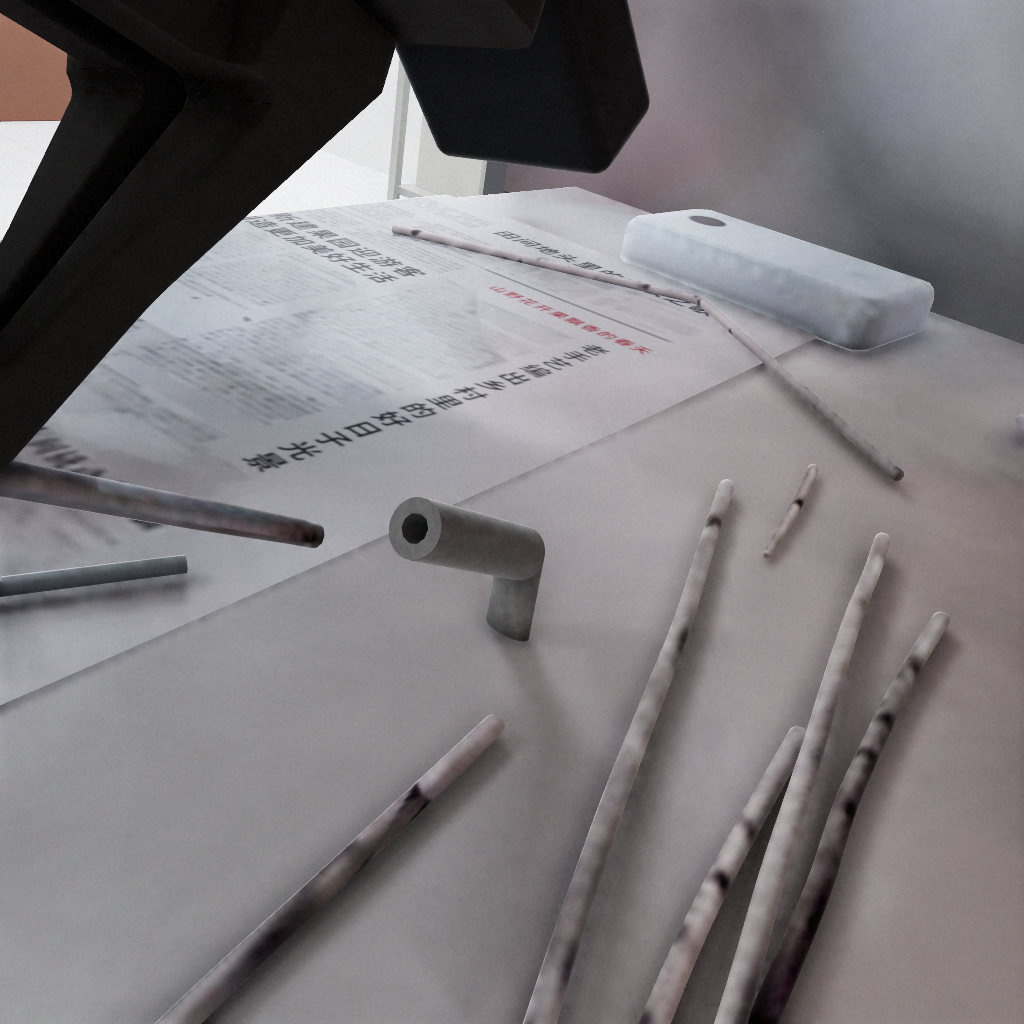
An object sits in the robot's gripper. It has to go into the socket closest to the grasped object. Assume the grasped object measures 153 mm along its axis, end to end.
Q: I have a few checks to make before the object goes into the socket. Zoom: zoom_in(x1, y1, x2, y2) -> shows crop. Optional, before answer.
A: zoom_in(160, 340, 500, 680)
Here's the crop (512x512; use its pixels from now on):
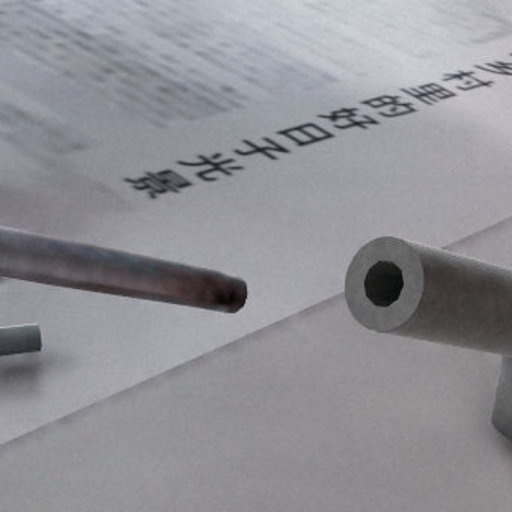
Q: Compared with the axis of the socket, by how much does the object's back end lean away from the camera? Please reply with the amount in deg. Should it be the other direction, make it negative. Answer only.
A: -0.6
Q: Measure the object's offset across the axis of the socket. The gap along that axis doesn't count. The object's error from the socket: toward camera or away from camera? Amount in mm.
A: Away from camera, 3 mm.
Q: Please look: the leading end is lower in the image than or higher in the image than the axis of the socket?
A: Lower
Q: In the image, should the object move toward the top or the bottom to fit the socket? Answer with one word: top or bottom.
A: top
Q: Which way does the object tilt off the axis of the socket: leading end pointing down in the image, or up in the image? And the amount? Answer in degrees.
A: 0.4° up
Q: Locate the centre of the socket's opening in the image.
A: (383, 283)
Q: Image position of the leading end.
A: (233, 294)
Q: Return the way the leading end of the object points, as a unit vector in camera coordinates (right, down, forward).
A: [0.48, 0.14, 0.87]
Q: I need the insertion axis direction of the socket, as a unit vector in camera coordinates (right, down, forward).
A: [0.49, 0.14, 0.86]
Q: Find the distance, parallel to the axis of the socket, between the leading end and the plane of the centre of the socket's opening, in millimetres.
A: 25 mm
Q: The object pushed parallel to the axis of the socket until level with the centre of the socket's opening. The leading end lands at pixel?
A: (355, 317)
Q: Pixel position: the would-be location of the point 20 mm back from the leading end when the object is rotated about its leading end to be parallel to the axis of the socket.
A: (115, 271)
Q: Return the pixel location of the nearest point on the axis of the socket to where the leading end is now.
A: (264, 255)
